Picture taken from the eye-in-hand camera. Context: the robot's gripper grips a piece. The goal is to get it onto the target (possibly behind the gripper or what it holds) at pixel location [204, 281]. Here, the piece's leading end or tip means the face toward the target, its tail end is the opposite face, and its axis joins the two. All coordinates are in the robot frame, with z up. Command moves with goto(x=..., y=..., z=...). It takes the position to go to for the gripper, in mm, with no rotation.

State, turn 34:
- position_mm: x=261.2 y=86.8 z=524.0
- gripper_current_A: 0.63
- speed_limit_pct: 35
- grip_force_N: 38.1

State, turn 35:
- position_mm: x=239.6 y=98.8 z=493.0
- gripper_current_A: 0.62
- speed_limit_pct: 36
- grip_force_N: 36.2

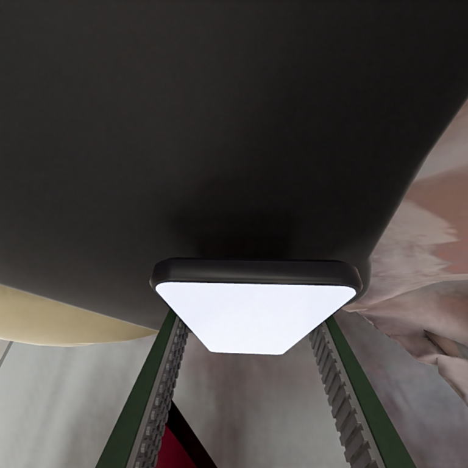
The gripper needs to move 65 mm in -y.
goto(x=239.6, y=33.8, z=493.0)

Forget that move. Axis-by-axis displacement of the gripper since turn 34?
x=-21.6 y=12.0 z=-31.0
